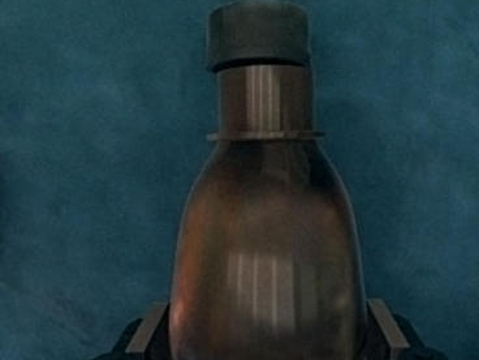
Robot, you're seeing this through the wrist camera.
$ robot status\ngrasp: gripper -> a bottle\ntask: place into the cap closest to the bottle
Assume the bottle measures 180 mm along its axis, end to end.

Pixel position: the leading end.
[266, 71]

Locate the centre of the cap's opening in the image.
[258, 67]

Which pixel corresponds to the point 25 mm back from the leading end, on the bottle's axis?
[267, 162]

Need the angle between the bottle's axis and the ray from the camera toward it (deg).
82

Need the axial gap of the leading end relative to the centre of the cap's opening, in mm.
4.9

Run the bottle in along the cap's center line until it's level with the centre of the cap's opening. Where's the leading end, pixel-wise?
[266, 54]

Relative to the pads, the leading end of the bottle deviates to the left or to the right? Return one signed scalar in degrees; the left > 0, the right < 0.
0

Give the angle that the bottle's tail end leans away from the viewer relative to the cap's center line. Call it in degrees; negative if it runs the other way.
+3

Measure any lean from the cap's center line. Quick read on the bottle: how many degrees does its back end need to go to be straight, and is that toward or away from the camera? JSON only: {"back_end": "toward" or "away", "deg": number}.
{"back_end": "toward", "deg": 3}

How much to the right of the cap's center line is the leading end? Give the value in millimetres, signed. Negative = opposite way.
+2.2

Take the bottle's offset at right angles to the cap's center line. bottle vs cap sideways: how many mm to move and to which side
2.2 mm, left

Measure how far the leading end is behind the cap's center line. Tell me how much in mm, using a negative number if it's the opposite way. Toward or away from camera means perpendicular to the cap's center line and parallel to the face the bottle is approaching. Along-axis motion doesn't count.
-18.2

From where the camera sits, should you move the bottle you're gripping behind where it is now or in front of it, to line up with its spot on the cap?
Behind

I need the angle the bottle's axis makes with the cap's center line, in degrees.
3
